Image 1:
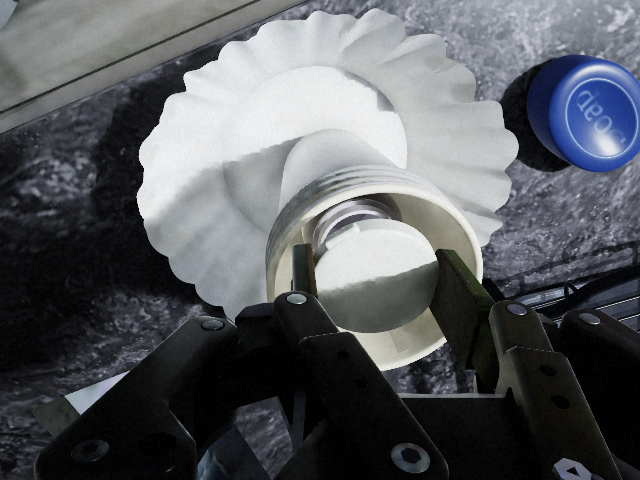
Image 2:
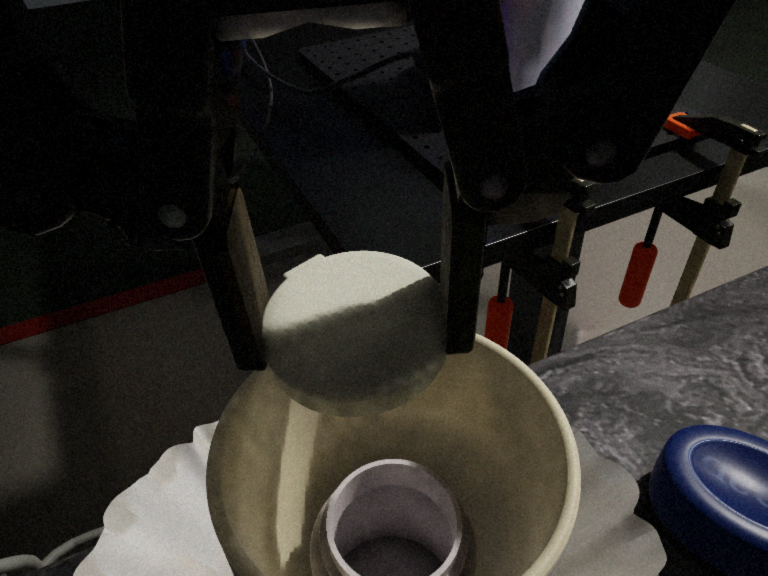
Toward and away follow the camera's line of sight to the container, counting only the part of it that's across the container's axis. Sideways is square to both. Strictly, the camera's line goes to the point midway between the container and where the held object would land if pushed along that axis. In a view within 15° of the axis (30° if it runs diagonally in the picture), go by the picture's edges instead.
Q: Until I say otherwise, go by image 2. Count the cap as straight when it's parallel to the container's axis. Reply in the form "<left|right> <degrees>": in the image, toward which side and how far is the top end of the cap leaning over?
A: left 2.7
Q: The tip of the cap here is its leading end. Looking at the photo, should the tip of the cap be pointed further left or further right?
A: It should be pointed further left.
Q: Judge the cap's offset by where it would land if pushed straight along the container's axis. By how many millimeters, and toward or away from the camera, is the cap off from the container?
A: 17.5 mm away from the camera.
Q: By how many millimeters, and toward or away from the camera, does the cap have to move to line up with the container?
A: 17.5 mm toward the camera.
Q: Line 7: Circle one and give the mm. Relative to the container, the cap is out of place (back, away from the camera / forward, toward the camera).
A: Back, away from the camera, 17.5 mm
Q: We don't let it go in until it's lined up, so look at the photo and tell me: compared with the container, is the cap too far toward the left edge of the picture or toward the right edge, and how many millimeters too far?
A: Toward the left edge, 6.5 mm
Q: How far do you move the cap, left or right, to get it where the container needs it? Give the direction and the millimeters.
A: 6.5 mm right
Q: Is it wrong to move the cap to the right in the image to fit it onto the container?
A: No
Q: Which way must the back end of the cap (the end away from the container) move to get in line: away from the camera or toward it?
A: Away from the camera
